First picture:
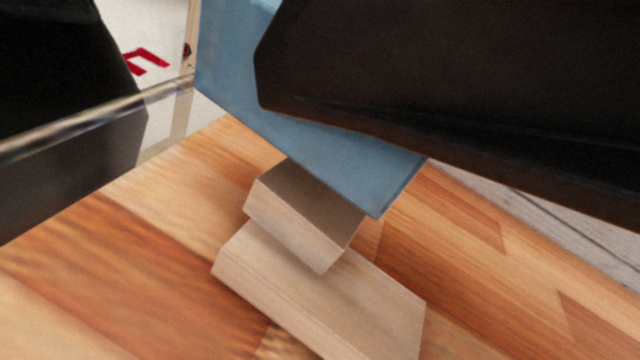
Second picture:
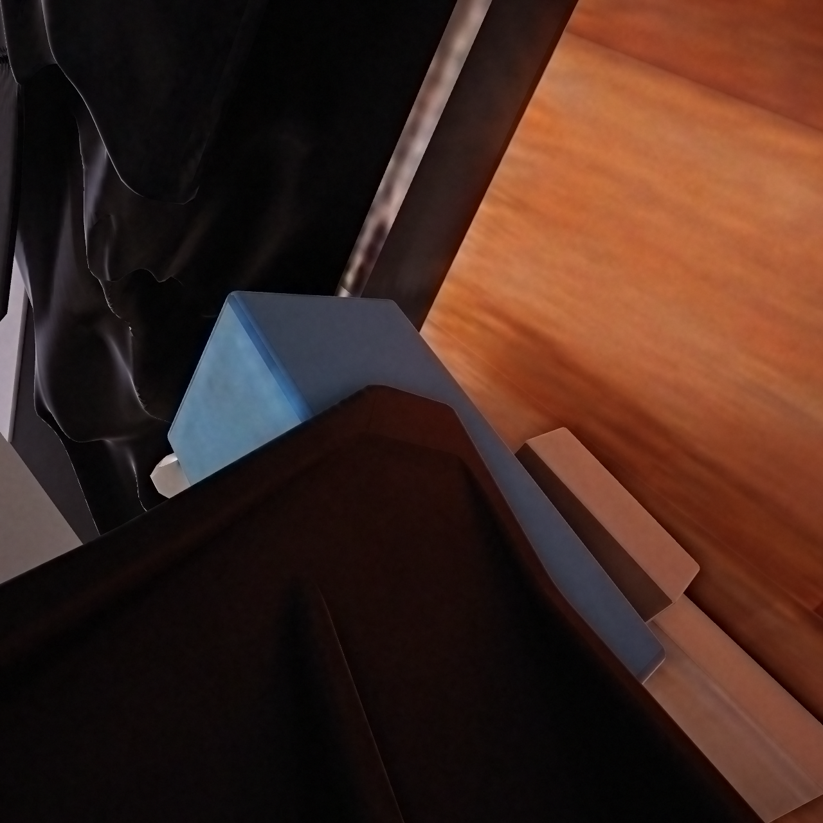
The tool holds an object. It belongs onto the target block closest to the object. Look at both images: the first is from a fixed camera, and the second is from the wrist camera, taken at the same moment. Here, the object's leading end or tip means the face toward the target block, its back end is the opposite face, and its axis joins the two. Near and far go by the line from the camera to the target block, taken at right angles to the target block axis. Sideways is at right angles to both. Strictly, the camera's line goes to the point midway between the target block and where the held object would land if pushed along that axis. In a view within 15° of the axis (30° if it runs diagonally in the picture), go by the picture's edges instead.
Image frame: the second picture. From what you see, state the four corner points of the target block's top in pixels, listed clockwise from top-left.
(524, 437), (680, 604), (540, 703), (423, 550)
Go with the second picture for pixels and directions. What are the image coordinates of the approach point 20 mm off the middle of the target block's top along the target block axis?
(458, 628)
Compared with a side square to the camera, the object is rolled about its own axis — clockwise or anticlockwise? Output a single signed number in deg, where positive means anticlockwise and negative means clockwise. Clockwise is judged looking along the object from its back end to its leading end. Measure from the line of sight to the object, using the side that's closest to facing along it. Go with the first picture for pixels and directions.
-22
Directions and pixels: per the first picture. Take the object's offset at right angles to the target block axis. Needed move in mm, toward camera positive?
6.1 mm
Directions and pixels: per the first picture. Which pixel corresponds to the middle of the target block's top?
(324, 187)
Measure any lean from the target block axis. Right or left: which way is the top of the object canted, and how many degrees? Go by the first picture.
Left, 4 degrees
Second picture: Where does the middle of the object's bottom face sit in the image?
(455, 506)
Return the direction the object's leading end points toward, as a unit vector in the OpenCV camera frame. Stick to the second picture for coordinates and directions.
[0.68, -0.09, 0.73]
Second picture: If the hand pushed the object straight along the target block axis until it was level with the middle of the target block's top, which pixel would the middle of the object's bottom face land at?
(486, 492)
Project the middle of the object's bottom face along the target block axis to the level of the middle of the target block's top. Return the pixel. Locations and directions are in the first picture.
(295, 155)
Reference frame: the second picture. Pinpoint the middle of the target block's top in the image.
(532, 573)
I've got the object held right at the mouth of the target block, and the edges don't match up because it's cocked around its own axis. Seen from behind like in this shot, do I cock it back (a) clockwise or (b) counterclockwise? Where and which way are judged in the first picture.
b
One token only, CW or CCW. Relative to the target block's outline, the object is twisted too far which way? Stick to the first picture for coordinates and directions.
CW
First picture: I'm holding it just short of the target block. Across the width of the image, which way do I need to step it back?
To the right.
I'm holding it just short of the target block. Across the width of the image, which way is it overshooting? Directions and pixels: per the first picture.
To the left.
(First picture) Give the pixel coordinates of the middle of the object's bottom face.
(306, 133)
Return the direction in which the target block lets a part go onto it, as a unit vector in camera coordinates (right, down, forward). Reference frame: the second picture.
[0.62, -0.13, 0.77]
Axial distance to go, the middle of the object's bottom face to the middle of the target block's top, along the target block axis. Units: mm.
8.7 mm
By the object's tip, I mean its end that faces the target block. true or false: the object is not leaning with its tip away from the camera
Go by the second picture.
true
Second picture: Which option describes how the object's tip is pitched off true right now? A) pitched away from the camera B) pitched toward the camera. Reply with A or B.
B
